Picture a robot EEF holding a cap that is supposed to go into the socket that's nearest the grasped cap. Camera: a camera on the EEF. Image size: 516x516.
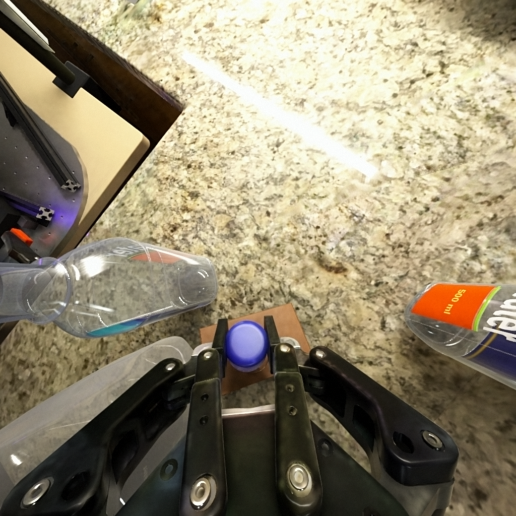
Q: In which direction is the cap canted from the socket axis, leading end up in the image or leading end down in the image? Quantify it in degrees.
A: down, 3.9°

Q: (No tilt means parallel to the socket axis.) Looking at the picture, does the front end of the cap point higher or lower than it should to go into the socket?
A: lower

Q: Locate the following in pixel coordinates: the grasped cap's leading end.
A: (246, 348)

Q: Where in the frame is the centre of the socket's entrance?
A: (252, 352)

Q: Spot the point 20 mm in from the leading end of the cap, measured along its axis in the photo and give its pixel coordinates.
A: (246, 342)

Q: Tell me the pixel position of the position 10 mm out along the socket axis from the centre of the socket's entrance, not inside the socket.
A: (253, 351)

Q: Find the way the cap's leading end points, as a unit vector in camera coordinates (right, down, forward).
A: [-0.04, 0.60, 0.80]

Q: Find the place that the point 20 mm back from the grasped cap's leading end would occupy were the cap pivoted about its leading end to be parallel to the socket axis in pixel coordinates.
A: (248, 344)

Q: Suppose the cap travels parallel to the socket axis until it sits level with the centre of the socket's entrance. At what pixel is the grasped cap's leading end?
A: (245, 353)

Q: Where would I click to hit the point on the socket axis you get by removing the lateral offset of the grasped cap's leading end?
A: (255, 347)
